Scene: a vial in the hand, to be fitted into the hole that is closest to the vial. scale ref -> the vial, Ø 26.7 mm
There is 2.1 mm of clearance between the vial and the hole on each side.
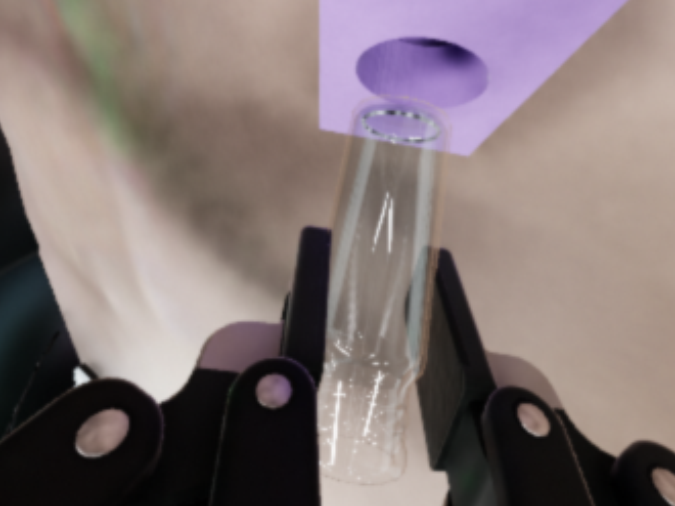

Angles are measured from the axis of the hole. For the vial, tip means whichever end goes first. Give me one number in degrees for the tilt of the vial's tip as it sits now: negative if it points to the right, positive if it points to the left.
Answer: -2°
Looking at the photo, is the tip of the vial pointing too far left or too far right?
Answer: It's pointing too far right.
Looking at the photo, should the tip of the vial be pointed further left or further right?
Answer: It should be pointed further left.
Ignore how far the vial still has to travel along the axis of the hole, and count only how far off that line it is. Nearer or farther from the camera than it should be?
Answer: farther
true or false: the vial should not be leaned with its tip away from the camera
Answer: false
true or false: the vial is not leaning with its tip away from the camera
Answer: true
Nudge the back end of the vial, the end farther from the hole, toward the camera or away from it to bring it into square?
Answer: Toward the camera
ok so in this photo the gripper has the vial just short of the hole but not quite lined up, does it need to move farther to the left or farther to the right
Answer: farther to the right
